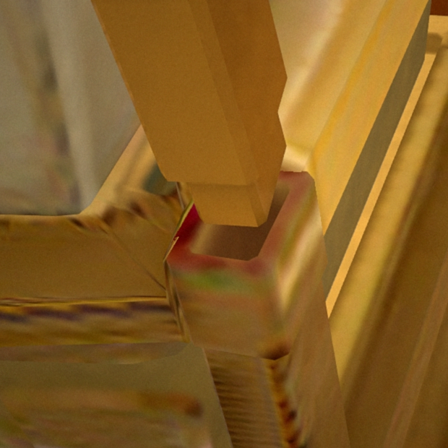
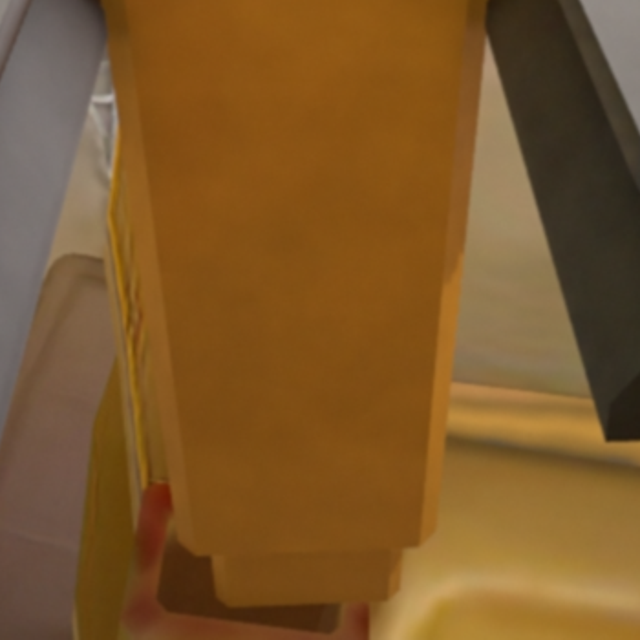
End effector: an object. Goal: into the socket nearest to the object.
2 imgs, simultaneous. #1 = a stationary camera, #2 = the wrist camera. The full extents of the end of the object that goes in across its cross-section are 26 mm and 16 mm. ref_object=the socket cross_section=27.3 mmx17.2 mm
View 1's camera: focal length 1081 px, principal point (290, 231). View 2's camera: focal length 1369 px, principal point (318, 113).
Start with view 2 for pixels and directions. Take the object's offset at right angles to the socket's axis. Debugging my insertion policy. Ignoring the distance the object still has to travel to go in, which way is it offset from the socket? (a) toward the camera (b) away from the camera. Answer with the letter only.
b
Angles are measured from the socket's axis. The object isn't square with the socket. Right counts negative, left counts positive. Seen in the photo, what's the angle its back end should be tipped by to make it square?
-9°
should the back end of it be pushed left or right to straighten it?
right
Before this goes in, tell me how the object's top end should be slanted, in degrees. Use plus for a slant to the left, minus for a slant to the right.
-9°
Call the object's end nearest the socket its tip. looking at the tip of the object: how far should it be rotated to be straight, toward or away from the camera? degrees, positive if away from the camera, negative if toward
-3°
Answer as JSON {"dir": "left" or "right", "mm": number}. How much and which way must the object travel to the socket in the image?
{"dir": "left", "mm": 7}
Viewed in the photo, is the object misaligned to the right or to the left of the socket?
Right
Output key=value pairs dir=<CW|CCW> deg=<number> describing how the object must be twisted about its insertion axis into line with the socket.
dir=CW deg=6
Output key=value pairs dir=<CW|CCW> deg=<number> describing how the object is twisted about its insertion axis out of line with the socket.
dir=CCW deg=6
